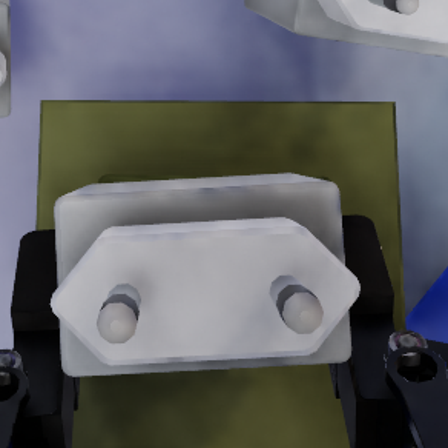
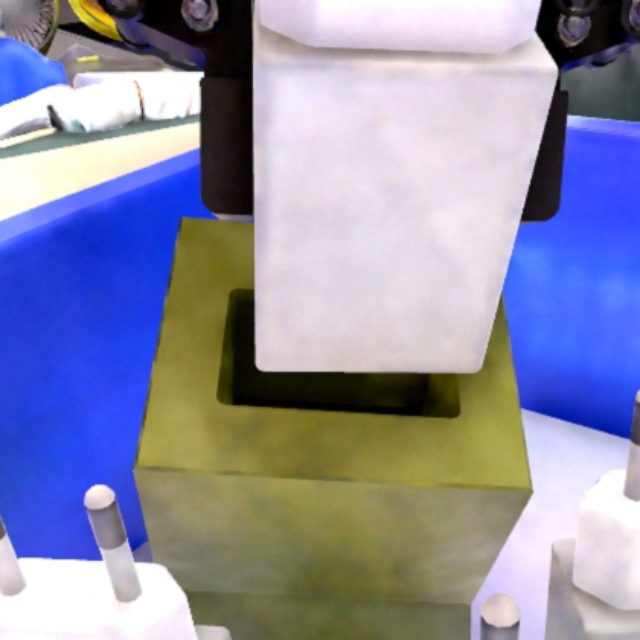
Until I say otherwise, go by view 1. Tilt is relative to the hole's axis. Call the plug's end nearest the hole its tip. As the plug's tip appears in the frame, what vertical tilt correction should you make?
Tip tilted down
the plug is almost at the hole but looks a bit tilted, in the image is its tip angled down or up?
its tip is angled up.
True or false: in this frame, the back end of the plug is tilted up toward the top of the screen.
False
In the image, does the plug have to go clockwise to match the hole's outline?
Yes.
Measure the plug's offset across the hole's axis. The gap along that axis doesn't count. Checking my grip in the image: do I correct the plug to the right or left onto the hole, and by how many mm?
Right, 4 mm
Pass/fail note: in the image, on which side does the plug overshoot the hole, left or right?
Left
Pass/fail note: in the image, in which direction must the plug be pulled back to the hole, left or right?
Right
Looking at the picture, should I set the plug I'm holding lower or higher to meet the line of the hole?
lower
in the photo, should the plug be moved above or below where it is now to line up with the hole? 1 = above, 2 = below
2
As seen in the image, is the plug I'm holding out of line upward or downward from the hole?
upward
